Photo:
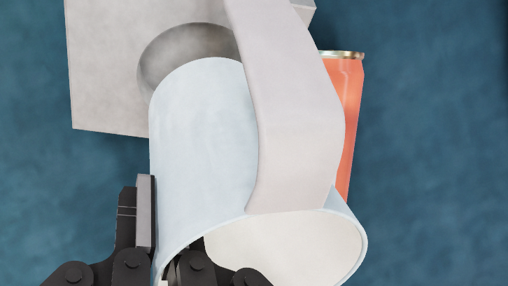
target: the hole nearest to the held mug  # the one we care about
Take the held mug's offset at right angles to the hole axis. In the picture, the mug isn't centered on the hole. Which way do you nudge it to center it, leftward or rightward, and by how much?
Leftward, 4.4 mm

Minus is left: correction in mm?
-4.4 mm

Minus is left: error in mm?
4.4 mm

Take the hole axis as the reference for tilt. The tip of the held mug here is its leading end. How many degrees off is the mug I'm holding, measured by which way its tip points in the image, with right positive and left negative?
-10°

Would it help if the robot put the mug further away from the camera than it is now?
No

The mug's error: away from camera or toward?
Away from the camera.

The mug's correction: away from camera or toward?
Toward the camera.

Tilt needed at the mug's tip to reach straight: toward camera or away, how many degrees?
Toward, 2°
